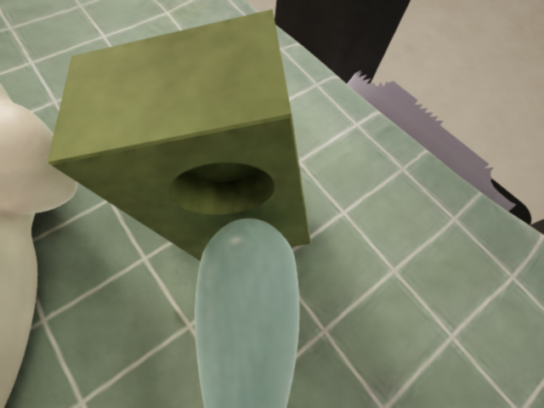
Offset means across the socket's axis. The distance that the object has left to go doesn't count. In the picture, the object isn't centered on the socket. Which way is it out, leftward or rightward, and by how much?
Rightward, 8 mm
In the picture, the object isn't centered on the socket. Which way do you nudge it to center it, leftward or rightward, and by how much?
Leftward, 8 mm
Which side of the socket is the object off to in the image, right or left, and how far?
Right, 8 mm
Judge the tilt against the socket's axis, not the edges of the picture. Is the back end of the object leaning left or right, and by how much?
Left, 6°
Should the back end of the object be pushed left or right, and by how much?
Right, 6°
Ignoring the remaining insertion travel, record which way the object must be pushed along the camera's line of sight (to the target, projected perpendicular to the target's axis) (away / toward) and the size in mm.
Toward, 15 mm
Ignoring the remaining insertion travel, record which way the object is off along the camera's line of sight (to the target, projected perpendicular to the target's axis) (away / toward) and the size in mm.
Away, 15 mm
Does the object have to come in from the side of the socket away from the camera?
Yes
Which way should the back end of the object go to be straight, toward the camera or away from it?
Toward the camera, by 6°.
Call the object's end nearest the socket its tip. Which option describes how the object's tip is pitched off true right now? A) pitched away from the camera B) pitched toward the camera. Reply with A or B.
B
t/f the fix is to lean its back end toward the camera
true
